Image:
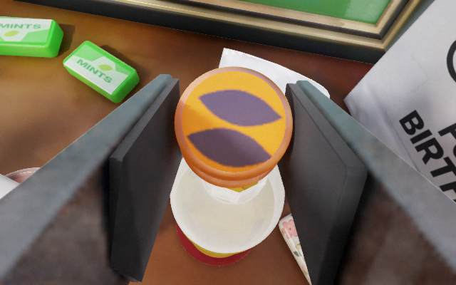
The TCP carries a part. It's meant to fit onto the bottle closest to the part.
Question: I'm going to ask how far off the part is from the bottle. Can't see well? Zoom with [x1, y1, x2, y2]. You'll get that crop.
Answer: [160, 70, 320, 230]
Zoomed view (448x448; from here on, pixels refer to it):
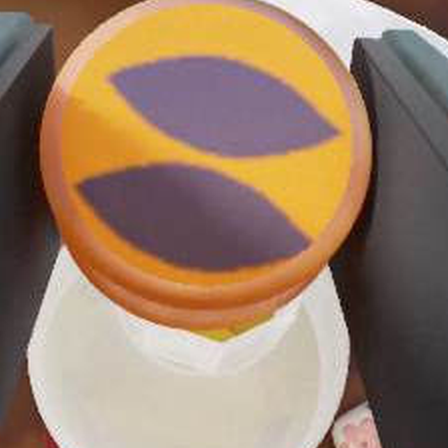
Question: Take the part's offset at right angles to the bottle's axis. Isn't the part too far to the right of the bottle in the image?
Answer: No
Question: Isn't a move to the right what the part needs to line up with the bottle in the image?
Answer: Yes
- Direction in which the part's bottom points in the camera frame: [-0.02, 0.19, 0.98]
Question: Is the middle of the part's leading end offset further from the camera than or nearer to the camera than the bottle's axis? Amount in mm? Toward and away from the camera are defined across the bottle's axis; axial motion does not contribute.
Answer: 1.7 mm further
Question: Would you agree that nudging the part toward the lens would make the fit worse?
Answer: No
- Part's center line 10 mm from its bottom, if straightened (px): (207, 150)
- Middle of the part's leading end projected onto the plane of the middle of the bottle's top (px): (191, 232)
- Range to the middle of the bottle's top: 10.6 cm
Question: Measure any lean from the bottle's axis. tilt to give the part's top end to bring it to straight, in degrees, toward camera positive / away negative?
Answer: -10°
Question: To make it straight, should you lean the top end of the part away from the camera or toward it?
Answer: away
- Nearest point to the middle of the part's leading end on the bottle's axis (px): (227, 206)
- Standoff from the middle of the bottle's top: 17.2 mm
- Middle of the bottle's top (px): (214, 250)
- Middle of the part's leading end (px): (200, 185)
